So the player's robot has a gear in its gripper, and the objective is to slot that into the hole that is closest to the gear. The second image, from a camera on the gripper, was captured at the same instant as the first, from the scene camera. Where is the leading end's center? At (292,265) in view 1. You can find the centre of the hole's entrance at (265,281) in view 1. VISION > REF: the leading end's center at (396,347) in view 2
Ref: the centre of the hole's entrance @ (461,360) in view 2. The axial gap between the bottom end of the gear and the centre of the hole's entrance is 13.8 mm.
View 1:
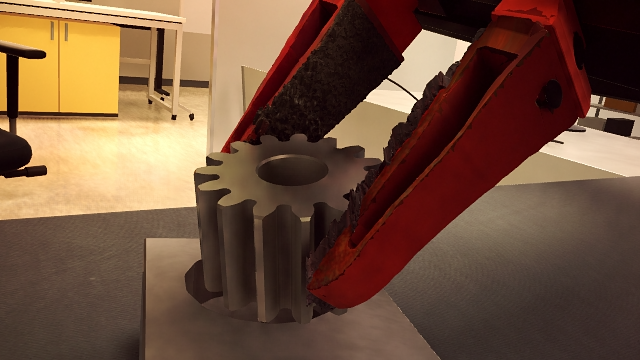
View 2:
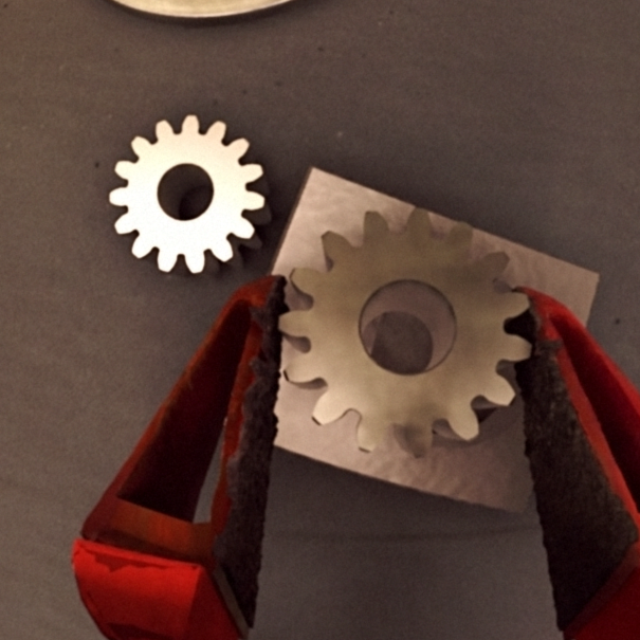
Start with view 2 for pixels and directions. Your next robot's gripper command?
Tilt the gear's tail end 5° to the right and 11° toward the bottom of the picture, pivoting on its leading end. Shift the gear 18 mm to the right and 5 mm toward the bottom of the picture. Then push it straight in.
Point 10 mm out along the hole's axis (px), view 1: (268,248)
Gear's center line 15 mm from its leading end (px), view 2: (402,336)
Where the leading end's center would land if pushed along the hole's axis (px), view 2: (386,343)
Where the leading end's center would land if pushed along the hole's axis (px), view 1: (286,316)
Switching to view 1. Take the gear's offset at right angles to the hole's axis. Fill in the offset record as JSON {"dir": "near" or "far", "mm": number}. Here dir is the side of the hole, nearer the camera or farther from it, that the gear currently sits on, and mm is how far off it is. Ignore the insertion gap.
{"dir": "near", "mm": 17}
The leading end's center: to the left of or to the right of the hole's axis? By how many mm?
6 mm right
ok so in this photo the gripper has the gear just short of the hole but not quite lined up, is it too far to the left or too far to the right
too far to the right
